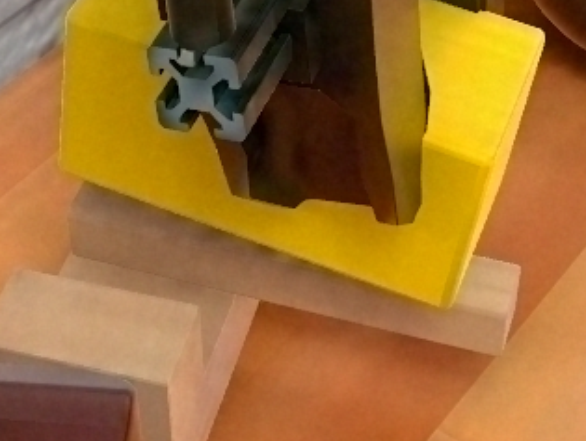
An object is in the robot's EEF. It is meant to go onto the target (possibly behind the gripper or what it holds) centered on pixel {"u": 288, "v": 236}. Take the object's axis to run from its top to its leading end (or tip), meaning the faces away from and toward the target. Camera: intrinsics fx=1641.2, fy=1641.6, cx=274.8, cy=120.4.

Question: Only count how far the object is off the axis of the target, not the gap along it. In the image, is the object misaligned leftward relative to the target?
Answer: Yes
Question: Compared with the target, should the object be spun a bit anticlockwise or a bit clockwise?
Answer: anticlockwise
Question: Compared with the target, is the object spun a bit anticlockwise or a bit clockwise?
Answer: clockwise
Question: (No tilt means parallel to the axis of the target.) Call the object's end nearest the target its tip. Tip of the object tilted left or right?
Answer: Left
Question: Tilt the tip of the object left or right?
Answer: Right
